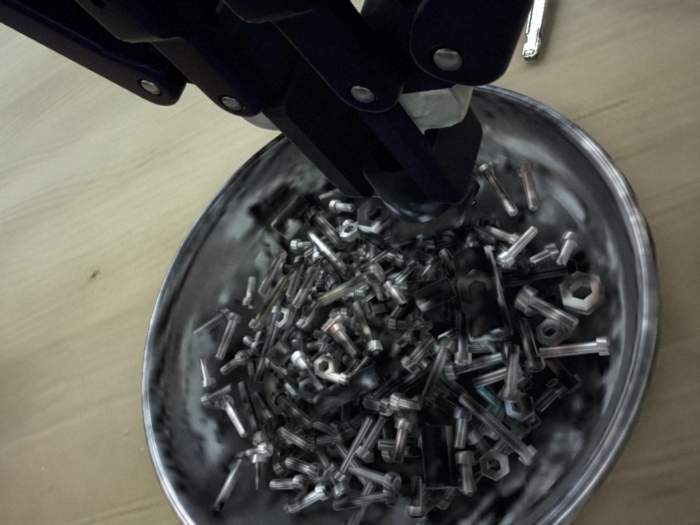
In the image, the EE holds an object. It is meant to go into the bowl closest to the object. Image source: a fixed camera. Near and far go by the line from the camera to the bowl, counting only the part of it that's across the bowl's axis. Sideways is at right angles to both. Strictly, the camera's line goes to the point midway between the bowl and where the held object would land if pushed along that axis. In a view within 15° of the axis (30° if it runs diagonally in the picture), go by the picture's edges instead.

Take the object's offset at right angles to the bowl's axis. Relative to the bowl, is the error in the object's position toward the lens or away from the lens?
Away from the lens
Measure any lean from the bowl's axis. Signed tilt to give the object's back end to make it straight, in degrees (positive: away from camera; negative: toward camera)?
-2°
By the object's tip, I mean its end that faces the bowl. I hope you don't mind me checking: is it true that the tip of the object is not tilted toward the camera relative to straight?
No
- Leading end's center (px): [423, 189]
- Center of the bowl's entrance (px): [347, 299]
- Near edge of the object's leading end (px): [447, 210]
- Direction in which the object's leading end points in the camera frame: [0.44, 0.47, 0.76]
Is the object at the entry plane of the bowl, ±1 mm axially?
No
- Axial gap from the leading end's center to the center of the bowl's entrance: 0.0059 m
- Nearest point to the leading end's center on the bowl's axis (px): [336, 290]
